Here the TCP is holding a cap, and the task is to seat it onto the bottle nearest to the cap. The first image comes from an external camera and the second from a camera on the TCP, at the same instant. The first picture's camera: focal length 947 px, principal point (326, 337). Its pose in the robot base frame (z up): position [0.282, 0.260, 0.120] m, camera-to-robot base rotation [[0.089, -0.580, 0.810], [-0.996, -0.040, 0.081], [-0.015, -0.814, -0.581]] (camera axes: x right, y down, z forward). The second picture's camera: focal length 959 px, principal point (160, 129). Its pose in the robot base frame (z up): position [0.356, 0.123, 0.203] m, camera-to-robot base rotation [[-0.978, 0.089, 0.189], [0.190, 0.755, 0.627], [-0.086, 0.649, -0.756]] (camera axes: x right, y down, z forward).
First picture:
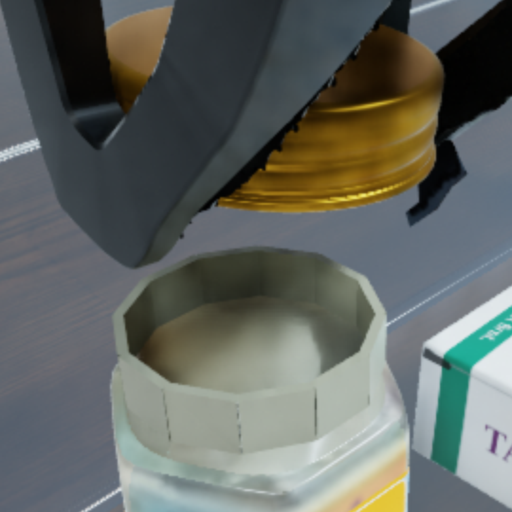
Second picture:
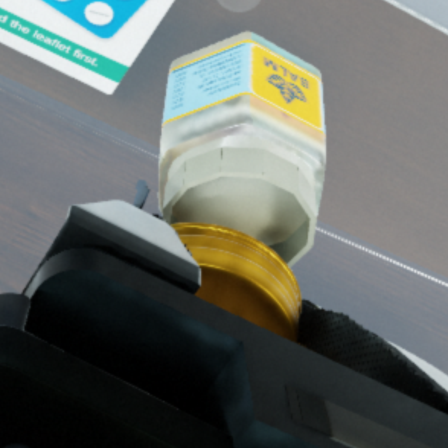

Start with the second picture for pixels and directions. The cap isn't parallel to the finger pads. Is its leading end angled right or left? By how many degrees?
Unclear from this view: probably between 50° left and 30° right. I'd look again from closer, or from another side.

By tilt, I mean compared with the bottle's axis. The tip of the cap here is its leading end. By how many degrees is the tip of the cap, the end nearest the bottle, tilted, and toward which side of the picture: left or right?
4° to the right

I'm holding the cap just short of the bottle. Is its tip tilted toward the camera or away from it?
Away from the camera.

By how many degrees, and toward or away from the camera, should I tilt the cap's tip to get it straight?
5 degrees, toward the camera.

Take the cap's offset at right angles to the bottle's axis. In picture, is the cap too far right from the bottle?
No

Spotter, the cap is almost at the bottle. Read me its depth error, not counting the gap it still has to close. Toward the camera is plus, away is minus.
+1.3 mm

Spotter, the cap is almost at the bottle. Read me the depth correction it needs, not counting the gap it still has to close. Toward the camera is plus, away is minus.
-1.3 mm
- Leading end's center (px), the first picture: (267, 140)
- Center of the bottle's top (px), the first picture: (249, 314)
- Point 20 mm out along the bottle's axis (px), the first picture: (238, 172)
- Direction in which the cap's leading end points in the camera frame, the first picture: [-0.09, 0.83, 0.54]
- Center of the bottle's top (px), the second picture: (238, 228)
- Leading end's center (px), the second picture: (202, 295)
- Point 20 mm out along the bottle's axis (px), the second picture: (235, 297)
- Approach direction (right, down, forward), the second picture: [0.09, -0.65, 0.76]
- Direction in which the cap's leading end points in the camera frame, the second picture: [0.15, -0.58, 0.80]
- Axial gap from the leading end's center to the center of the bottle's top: 2.13 cm
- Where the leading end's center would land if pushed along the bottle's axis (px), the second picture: (207, 222)
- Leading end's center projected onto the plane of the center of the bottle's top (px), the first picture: (275, 287)

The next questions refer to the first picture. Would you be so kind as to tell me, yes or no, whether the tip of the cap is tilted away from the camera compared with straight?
No

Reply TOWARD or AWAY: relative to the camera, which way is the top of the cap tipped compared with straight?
AWAY
